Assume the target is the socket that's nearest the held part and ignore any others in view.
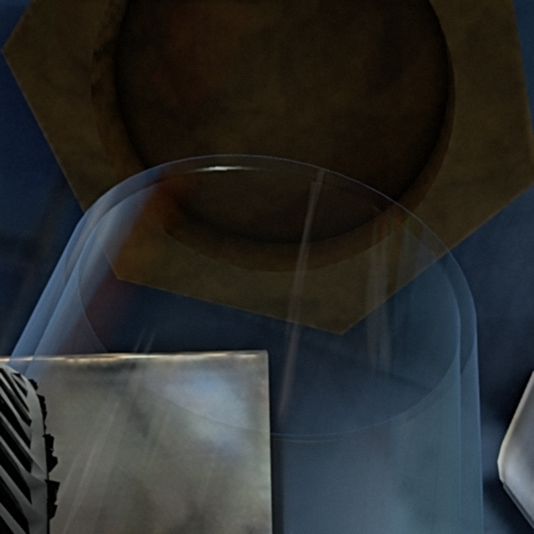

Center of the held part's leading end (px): (262, 326)
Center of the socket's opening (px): (266, 115)
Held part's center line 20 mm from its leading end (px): (241, 420)
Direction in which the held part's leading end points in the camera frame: [0.17, -0.68, 0.72]
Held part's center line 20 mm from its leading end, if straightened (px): (242, 401)
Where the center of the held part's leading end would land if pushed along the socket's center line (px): (289, 229)

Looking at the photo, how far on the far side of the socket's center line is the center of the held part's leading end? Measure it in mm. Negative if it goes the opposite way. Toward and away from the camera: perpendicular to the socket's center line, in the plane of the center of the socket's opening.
24.0

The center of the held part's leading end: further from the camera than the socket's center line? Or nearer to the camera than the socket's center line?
Further

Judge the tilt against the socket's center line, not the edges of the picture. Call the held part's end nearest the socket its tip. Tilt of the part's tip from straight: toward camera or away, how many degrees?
Toward, 12°

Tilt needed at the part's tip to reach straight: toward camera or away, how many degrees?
Away, 12°

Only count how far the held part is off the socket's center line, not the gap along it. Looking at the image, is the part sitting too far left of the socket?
No
